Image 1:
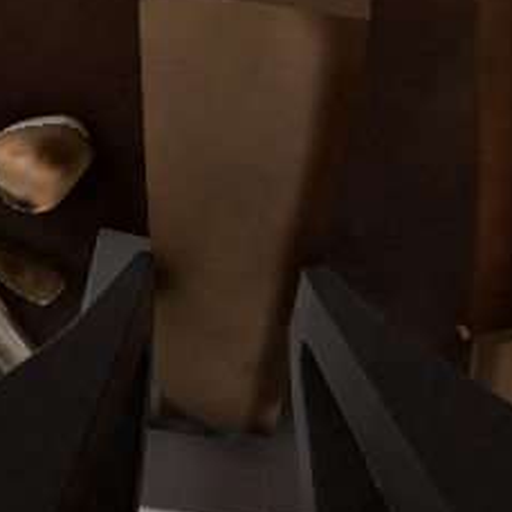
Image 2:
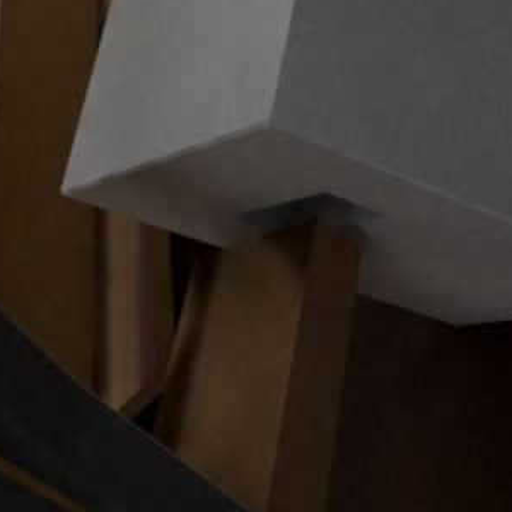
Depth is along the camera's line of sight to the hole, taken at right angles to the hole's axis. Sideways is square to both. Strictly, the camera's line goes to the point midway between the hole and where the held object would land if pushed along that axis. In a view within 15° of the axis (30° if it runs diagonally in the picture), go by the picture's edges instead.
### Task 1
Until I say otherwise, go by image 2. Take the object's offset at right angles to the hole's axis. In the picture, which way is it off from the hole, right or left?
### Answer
left
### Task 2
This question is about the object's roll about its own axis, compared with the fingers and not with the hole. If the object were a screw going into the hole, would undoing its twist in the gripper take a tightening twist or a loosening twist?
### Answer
It would take a loosening twist of 12 degrees.
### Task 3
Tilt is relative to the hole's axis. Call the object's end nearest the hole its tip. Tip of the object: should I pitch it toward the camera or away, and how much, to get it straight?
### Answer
Toward, 17°
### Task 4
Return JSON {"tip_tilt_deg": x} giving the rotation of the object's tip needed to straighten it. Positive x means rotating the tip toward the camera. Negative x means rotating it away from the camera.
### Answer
{"tip_tilt_deg": 17}
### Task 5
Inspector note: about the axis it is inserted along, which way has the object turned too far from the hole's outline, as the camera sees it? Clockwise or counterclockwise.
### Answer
clockwise
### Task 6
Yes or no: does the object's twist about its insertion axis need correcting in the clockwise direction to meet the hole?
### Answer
No
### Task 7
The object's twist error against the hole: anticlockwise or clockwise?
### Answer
The twist error is clockwise.
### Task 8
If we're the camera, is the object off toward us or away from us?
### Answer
away from us
